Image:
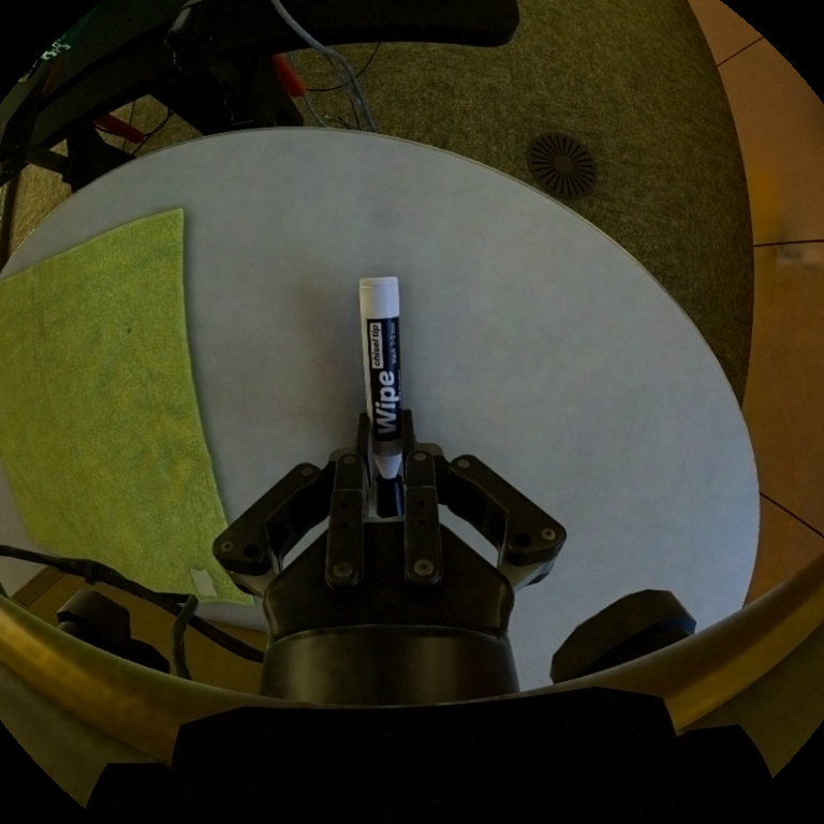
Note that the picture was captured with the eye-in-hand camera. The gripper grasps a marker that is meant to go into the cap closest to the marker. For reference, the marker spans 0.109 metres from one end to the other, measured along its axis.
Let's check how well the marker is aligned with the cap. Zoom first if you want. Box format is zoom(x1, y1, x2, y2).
zoom(340, 380, 460, 500)
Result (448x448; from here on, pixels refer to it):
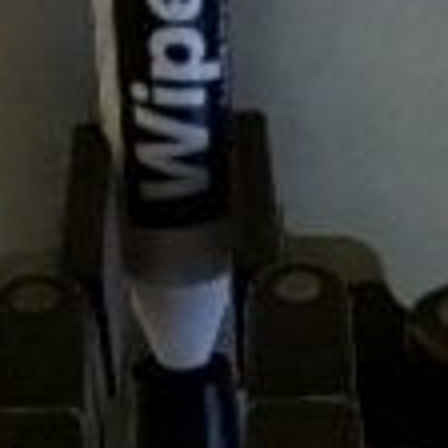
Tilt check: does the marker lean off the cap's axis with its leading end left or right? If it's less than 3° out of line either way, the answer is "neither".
neither
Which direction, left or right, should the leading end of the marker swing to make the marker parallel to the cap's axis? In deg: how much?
0°
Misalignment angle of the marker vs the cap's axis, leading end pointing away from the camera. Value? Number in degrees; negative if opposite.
+7
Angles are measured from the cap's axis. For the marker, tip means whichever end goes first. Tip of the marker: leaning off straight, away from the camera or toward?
Away
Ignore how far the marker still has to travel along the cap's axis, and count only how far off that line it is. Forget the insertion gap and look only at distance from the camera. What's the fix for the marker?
Move it away from the camera.
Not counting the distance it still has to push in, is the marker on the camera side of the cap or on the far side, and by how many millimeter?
On the camera side, 3.2 mm.
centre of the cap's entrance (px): x=182, y=368
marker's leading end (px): x=183, y=355
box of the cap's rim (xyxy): [135, 348, 228, 388]
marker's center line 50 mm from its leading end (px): x=164, y=48
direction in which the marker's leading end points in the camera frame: [0.03, 0.93, 0.37]
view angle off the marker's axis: 58°
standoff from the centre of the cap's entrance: 0.0037 m
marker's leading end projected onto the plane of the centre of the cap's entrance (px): x=185, y=376
